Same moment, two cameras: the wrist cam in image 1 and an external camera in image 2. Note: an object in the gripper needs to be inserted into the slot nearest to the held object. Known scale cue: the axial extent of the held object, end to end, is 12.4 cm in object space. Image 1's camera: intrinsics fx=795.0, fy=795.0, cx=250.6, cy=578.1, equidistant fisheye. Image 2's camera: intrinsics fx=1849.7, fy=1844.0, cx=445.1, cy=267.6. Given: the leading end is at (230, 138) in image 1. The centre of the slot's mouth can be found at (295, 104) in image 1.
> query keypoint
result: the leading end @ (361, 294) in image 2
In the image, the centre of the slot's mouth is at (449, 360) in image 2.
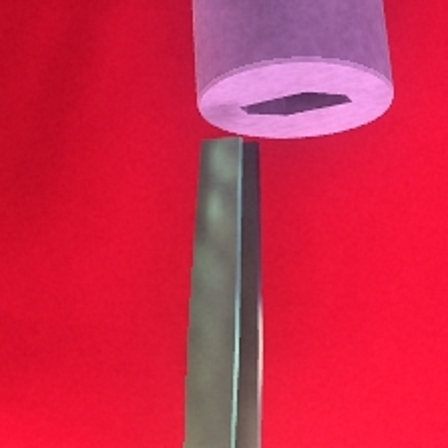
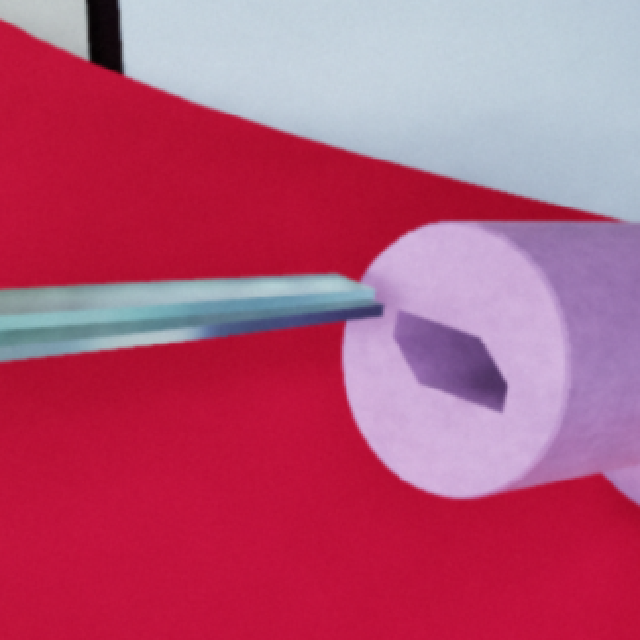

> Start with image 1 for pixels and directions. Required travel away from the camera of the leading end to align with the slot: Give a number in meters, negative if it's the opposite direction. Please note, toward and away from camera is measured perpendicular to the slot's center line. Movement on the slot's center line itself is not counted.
0.0007
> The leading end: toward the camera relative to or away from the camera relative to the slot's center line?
Toward
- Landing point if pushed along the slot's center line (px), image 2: (393, 292)
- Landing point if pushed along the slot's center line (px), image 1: (228, 105)
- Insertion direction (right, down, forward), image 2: [0.58, -0.02, 0.81]
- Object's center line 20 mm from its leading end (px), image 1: (225, 304)
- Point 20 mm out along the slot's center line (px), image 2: (291, 375)
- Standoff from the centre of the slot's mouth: 0.0044 m
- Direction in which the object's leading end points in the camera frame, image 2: [0.69, -0.05, 0.72]
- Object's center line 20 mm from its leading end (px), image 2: (166, 309)
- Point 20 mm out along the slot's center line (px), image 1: (307, 261)
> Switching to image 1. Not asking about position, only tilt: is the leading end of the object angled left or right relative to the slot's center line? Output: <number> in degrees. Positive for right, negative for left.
5.2
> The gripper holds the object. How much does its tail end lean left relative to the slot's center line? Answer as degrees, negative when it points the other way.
5.2
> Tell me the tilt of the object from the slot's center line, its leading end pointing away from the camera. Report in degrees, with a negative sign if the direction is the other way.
-6.6
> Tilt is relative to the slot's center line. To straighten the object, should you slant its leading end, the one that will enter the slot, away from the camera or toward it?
away
